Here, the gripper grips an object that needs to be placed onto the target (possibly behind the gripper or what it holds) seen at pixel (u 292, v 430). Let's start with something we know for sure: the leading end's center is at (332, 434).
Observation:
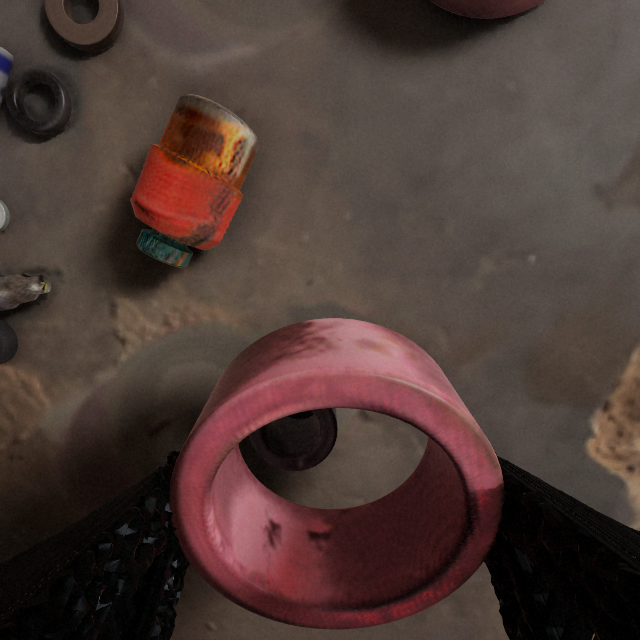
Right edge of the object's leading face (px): (455, 442)
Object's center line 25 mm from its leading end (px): (335, 505)
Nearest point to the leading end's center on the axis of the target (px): (289, 445)
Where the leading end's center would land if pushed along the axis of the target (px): (331, 420)
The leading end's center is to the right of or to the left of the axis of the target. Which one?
Right
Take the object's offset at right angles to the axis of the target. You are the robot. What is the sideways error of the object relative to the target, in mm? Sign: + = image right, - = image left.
+12 mm
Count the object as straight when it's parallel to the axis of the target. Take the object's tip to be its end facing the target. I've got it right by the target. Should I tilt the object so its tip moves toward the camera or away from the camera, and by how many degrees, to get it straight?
Tip away from the camera, 11°
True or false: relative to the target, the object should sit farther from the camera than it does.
True
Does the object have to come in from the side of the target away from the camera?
No
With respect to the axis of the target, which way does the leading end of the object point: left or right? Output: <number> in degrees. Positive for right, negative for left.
-1
